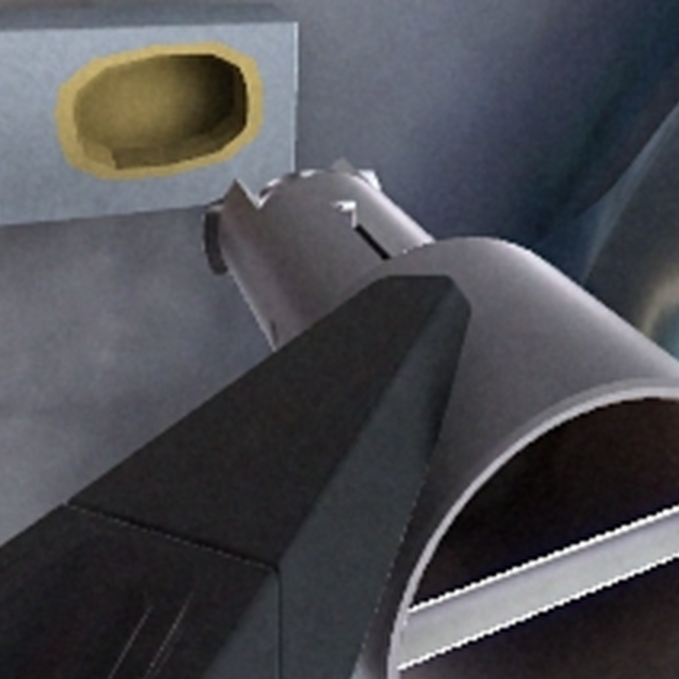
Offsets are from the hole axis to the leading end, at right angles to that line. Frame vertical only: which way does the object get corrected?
Toward the top

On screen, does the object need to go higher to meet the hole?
Yes

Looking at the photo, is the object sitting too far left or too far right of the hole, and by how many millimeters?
Too far right, 18.5 mm

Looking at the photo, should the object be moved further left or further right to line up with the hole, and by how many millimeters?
Further left, 18.5 mm
